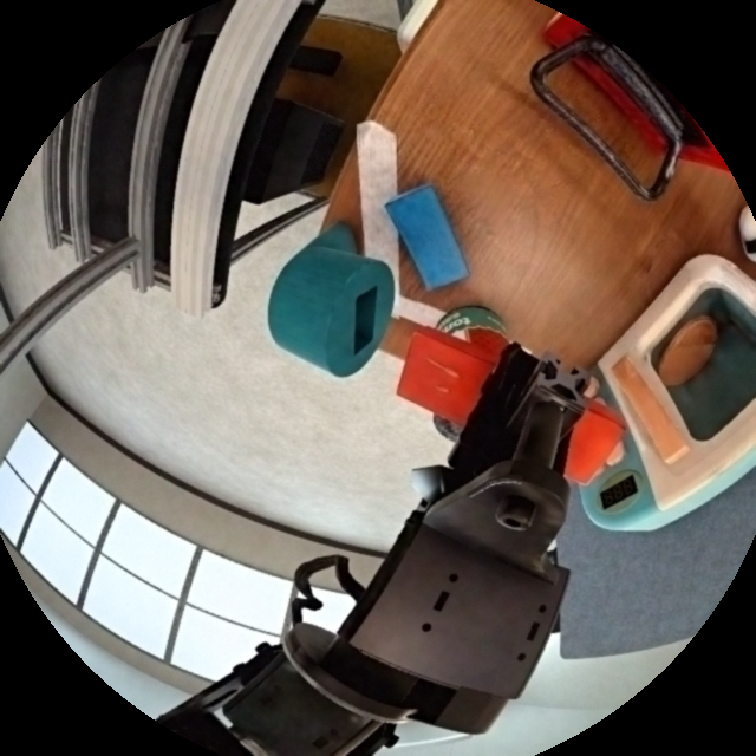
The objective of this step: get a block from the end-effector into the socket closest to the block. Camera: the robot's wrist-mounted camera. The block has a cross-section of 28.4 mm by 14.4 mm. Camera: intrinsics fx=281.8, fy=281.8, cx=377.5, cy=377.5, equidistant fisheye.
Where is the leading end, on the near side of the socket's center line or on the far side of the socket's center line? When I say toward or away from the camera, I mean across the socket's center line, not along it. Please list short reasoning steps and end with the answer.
Leading end at [411, 359], socket at [365, 321]
Gap along the axis ≈ 28.9 mm
Pushed straight in, it lands at [352, 335]
Its miss has a component of 6.3 px to the near side
Scale that way ≈ 1.0 px/mm
Offset = 6.3 / 1.0 = 6.3 mm
Answer: Near side

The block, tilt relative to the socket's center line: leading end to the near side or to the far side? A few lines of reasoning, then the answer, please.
If it were straight, the block would be seen about 75° from end-on
It's seen about 73° from end-on
Its tail end leans 75 - 73 = 2° to the near side, so its leading end points to the far side
Answer: Far side

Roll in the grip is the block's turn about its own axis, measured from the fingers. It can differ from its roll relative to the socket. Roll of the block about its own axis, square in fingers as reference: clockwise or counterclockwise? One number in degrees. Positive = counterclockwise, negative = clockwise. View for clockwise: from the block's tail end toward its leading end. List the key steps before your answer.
Across its leading end, its midline runs from [402, 389] to [420, 327]
Square in the fingers, that would run from [409, 381] to [413, 333]
So it's rolled about 26° clockwise
Answer: -26

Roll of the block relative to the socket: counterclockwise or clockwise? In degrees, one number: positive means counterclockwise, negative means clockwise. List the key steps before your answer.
Across its leading end, its midline runs from [402, 389] to [420, 327]
Matched to the socket, that would run from [406, 384] to [416, 330]
So it's rolled about 17° clockwise
Answer: -17
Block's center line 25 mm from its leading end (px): [467, 384]
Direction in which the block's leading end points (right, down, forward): [-0.84, -0.40, 0.37]
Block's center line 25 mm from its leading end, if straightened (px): [467, 384]
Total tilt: 2°
